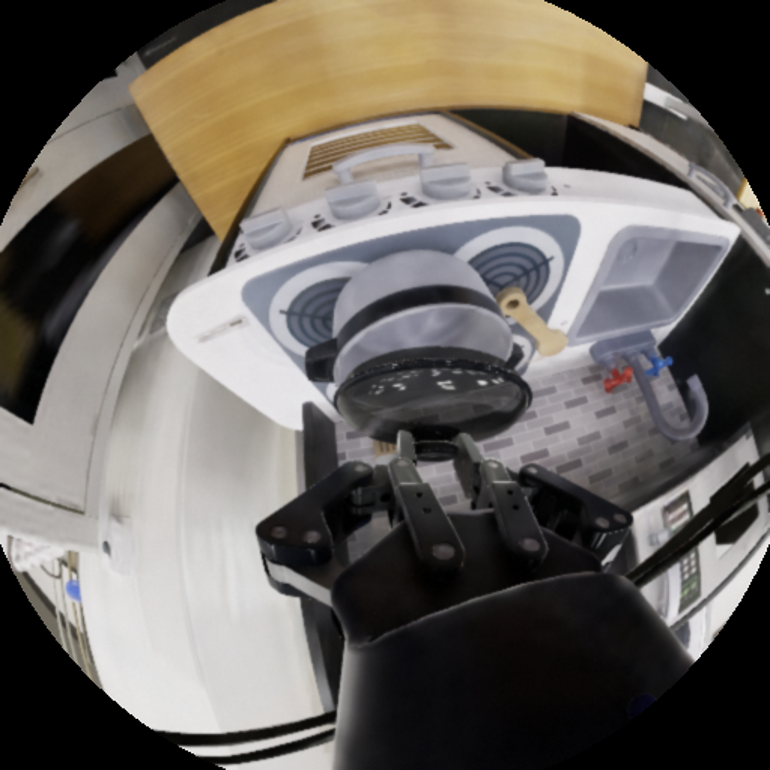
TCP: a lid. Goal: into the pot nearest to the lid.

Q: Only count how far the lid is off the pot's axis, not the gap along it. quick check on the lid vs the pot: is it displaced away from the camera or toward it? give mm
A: toward the camera, 6.7 mm
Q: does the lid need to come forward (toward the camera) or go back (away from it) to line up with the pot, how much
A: back, 6.7 mm
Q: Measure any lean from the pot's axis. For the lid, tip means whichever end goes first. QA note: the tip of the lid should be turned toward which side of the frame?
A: Left
